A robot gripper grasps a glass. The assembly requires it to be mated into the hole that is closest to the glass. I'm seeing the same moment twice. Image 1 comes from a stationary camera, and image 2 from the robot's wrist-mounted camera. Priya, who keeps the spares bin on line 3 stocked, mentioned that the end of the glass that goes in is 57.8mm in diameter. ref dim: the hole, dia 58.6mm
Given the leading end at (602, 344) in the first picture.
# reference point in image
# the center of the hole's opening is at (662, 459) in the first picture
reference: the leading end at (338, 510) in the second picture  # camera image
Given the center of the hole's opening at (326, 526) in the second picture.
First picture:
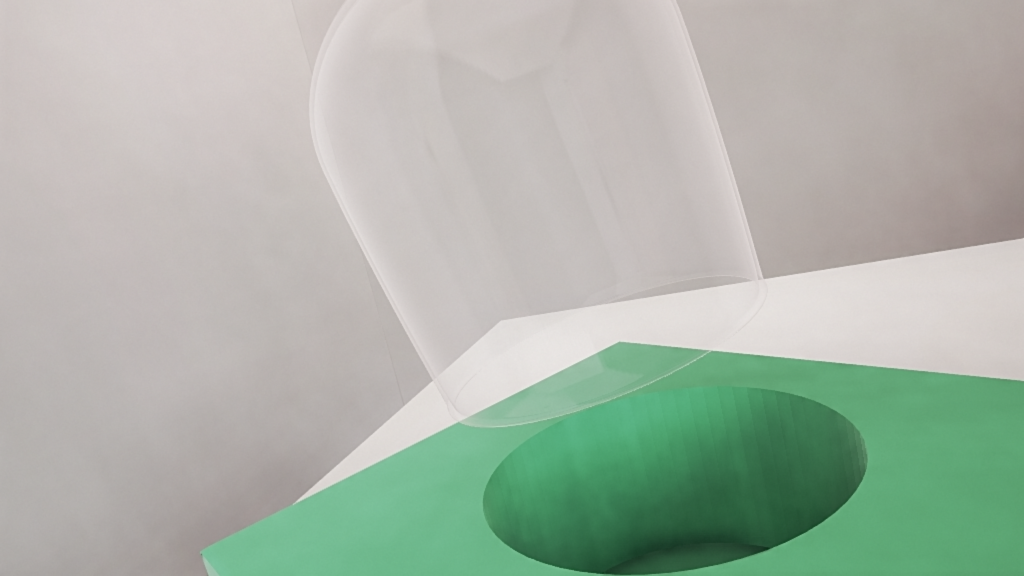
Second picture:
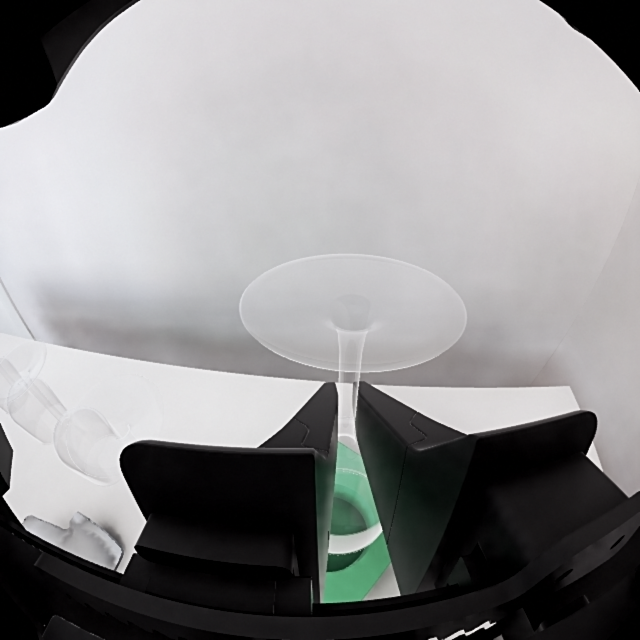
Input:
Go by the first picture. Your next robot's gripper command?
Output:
Swing the glass's top 9 degrees right, pivoting on its leading end. Shift the glass 5.4 mm right and 6.9 mm toward the camera. Then guide it straight in.
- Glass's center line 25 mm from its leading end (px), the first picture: (543, 202)
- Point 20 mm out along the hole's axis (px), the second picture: (327, 520)
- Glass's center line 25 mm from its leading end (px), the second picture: (340, 492)
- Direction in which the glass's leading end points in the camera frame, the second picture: [0.00, 0.84, 0.54]
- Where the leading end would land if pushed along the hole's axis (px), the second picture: (336, 516)
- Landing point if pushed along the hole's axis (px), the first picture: (625, 447)
